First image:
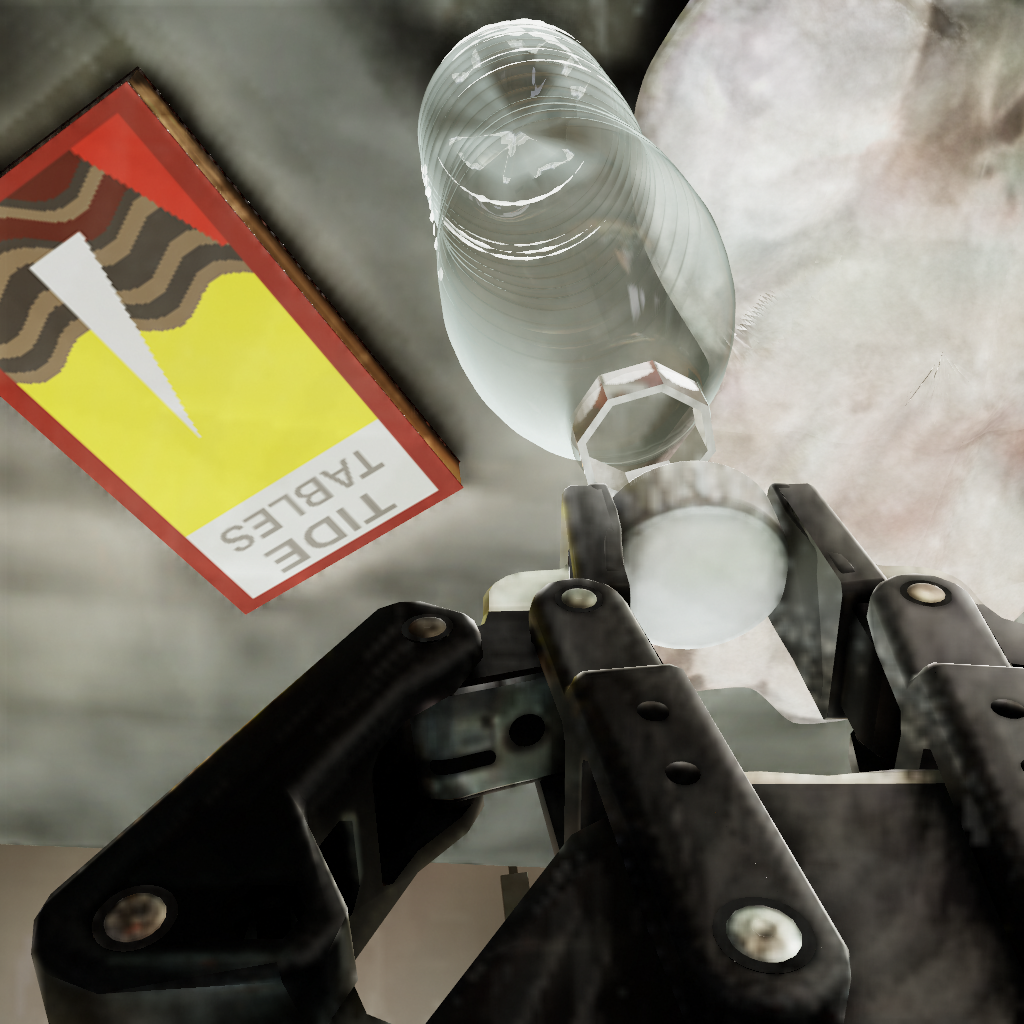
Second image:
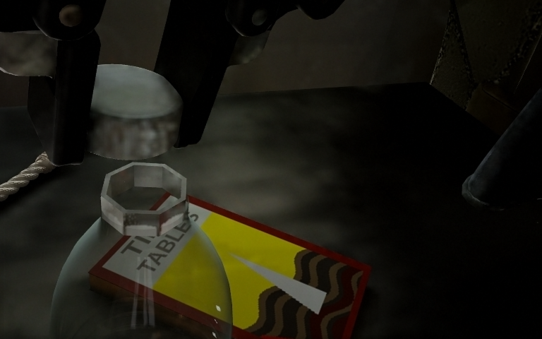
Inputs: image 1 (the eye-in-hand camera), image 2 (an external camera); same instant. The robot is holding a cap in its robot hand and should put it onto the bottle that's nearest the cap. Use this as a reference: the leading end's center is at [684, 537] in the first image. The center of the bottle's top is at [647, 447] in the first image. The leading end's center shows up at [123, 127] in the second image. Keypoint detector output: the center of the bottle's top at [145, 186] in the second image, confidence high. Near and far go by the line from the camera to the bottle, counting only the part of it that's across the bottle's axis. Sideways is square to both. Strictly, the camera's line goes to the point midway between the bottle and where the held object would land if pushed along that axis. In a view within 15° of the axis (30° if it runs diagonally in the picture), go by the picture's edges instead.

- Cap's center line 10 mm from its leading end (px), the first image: [695, 574]
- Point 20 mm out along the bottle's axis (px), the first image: [674, 516]
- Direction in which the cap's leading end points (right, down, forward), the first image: [-0.03, -0.55, 0.84]
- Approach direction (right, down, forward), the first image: [-0.11, -0.59, 0.80]
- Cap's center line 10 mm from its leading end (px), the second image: [126, 95]
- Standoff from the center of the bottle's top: 16 mm
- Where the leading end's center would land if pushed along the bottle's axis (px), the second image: [123, 175]
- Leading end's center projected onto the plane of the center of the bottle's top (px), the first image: [662, 481]

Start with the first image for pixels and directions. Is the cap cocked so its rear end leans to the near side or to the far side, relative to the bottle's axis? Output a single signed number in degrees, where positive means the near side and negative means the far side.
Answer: 5

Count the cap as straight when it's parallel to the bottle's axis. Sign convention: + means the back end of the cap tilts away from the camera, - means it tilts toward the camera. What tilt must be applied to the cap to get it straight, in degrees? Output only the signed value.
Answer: +5

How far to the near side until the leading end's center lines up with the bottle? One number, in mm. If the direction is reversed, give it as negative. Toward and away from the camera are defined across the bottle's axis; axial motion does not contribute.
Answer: 8

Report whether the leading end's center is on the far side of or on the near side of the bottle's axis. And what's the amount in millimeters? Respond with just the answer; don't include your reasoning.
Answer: Far side, 8 mm

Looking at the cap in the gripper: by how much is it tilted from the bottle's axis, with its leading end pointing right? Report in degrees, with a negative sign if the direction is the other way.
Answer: 3

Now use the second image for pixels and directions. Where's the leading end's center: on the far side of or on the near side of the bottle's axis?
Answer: Far side

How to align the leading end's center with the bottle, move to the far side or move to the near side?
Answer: Near side

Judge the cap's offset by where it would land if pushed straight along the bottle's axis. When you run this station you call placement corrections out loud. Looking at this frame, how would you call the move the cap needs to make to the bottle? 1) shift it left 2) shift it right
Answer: 2
